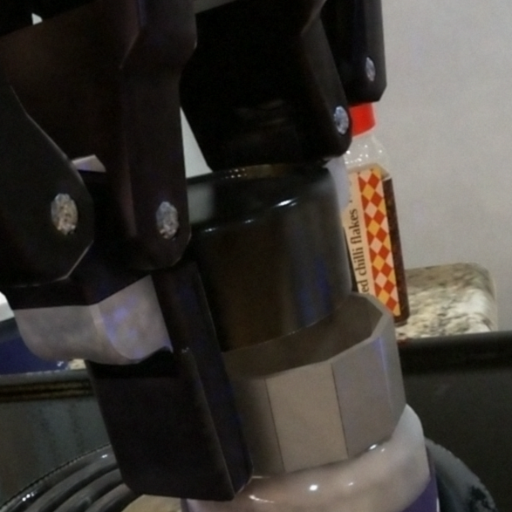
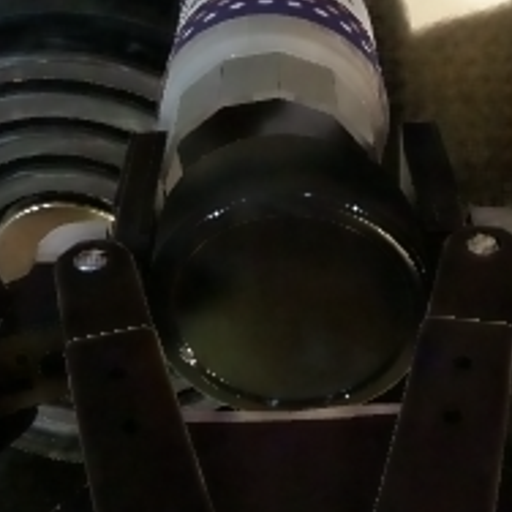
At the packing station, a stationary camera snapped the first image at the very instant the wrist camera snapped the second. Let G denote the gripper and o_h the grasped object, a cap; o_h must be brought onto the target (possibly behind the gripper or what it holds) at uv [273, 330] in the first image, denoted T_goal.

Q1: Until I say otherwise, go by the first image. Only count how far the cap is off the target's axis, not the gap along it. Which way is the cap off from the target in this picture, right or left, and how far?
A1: Left, 8.1 mm

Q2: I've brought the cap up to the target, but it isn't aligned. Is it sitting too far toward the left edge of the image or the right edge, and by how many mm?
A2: The left edge, 8.1 mm

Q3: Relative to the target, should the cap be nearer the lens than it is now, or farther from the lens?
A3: Nearer

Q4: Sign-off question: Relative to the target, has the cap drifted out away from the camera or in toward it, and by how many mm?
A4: Out away from the camera, 2.4 mm
